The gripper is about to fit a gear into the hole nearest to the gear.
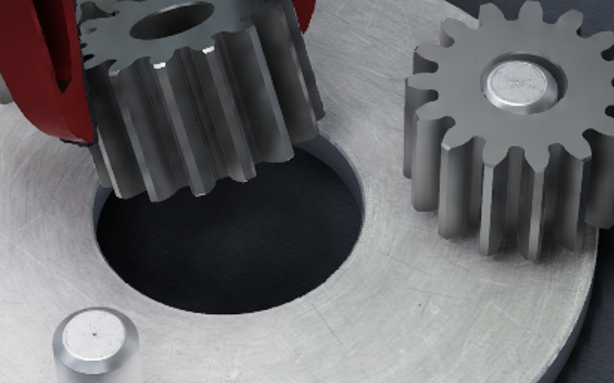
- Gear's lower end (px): (212, 146)
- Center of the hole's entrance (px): (227, 206)
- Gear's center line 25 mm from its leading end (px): (172, 21)
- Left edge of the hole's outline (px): (91, 214)
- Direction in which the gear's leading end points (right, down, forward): [0.29, 0.88, 0.38]
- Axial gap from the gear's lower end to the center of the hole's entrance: 20.5 mm
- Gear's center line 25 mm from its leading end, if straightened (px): (206, 50)
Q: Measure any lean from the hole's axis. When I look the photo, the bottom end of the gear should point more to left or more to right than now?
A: left
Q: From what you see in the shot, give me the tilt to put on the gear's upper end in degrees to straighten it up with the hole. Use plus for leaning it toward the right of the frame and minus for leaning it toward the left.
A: 13.3°
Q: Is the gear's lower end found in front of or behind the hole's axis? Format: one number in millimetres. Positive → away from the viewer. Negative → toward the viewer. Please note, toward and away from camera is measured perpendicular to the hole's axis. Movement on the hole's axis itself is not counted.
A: -3.2
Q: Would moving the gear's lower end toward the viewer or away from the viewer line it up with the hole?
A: Away
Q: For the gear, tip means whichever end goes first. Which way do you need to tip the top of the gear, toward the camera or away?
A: toward
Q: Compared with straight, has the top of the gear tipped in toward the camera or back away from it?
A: It has tipped 25.9 degrees back away from the camera.
